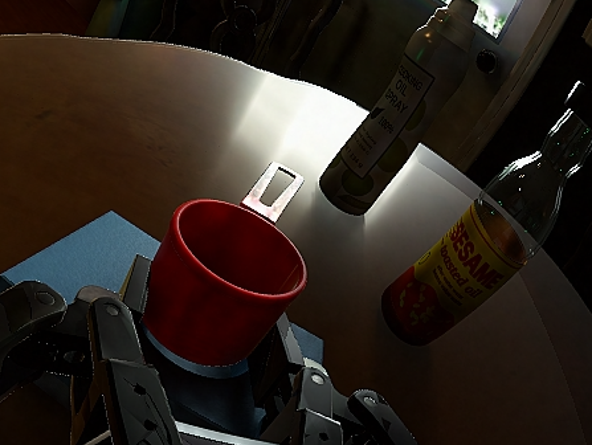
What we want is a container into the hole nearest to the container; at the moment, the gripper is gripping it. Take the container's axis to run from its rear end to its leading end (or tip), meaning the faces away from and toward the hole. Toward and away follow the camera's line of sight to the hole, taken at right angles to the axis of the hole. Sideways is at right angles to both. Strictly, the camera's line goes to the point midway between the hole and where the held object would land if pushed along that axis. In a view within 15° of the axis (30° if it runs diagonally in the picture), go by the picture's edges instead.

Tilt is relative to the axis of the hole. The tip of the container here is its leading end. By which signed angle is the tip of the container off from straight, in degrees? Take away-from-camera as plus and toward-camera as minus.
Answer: +6°
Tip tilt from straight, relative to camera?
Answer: 6° away from the camera.
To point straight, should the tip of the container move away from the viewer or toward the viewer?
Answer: toward
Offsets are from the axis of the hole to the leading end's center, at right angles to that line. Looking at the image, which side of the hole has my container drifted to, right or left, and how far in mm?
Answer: Left, 2.6 mm
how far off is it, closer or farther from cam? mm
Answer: closer, 7.5 mm
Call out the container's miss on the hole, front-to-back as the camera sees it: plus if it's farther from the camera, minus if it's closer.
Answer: -7.5 mm
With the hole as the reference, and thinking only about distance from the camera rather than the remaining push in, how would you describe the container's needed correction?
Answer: Further from the camera
